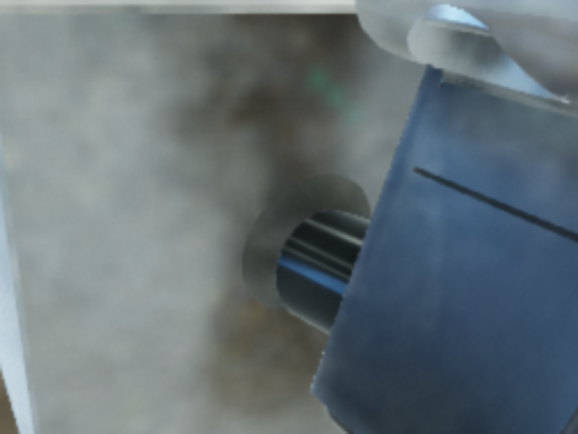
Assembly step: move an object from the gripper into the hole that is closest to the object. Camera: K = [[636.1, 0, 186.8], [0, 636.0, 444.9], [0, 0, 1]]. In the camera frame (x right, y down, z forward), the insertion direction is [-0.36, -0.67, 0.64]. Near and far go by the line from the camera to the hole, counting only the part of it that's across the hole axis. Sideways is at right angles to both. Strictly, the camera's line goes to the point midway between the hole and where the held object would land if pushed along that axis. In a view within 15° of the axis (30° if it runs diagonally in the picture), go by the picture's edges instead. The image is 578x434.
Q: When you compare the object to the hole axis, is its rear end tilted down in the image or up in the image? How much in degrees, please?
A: 13.4° up

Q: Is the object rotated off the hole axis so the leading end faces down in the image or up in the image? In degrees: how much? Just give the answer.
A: 13.4° down

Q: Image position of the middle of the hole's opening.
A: [307, 247]

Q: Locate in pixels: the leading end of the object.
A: [318, 265]

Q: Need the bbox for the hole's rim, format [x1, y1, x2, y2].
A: [241, 174, 371, 309]

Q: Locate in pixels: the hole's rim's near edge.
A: [266, 206]

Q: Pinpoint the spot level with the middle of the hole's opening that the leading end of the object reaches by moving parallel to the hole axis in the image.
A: [303, 250]

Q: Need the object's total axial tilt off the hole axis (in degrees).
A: 13.7
